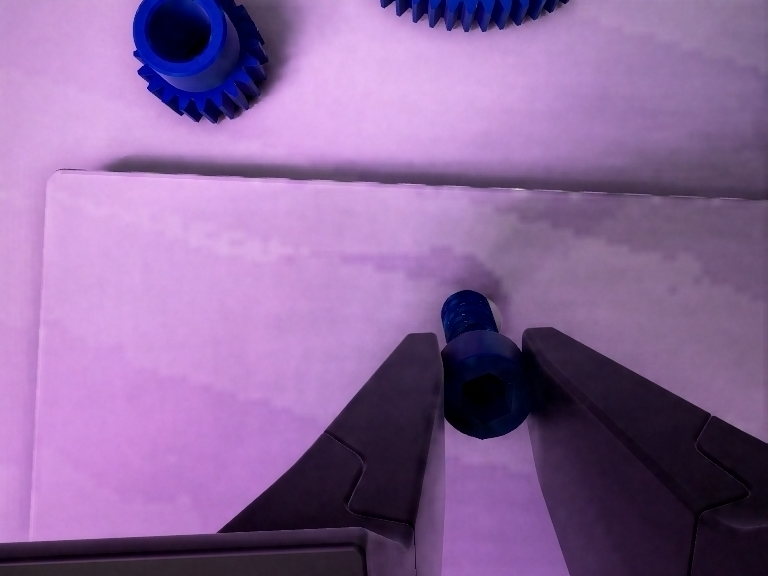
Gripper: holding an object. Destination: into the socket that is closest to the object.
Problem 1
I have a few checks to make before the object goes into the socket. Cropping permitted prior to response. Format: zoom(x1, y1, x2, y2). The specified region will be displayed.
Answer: zoom(370, 240, 570, 440)
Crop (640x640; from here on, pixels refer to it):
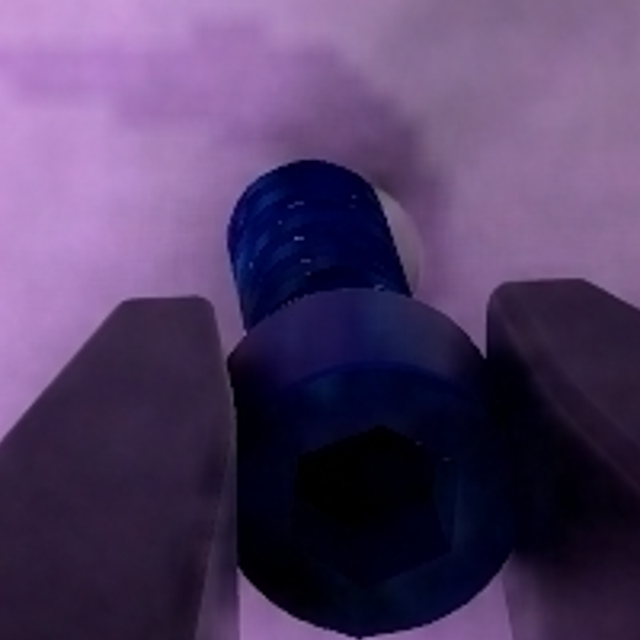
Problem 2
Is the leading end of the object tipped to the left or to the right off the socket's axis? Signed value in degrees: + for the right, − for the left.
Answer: -2
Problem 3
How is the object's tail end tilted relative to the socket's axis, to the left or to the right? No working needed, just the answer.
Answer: Right
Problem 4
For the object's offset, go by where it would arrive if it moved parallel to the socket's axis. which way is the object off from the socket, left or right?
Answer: left
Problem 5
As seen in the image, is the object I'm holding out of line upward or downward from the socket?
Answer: upward
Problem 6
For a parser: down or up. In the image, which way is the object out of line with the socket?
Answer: up
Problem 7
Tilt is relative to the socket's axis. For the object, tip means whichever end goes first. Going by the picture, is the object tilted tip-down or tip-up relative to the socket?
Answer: tip-up
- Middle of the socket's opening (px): (332, 261)
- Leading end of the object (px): (305, 229)
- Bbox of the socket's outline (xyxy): [247, 176, 417, 346]
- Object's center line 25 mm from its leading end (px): (360, 463)
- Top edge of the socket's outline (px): (332, 176)
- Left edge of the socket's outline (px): (246, 261)
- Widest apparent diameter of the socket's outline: 171 px
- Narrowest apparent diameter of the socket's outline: 167 px
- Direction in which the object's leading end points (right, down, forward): [0.00, -0.37, 0.93]
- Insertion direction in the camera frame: [0.03, 0.00, 1.00]
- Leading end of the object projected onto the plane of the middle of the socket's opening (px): (301, 228)
